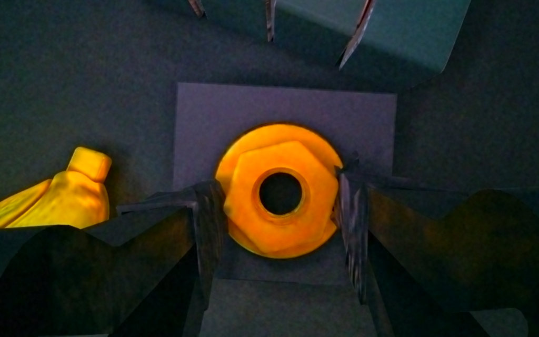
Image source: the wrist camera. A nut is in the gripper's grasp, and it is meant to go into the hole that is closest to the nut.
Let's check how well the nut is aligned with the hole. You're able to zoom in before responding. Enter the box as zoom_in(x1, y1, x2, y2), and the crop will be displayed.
zoom_in(130, 47, 420, 337)
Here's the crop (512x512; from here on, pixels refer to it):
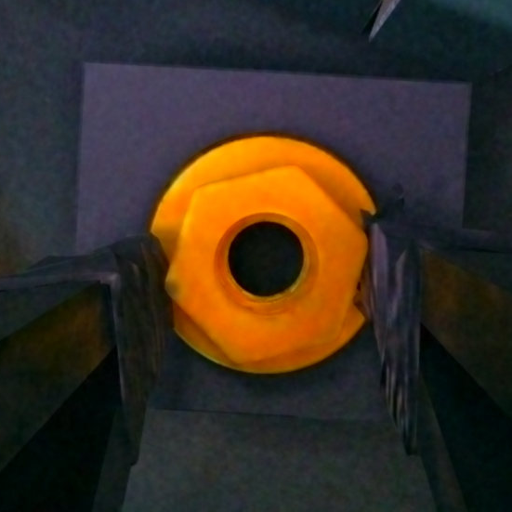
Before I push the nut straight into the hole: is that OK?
Yes. It's lined up and straight, so guide it straight in.
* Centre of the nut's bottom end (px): [265, 255]
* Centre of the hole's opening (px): [264, 250]
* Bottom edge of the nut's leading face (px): [265, 371]
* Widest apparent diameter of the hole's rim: 237 px
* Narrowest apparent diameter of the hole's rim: 234 px
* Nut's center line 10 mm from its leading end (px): [266, 262]
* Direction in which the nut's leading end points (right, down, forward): [0.02, -0.05, 1.00]
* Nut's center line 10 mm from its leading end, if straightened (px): [267, 261]
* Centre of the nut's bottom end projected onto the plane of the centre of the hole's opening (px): [265, 252]
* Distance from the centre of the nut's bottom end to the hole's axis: 0.3 mm
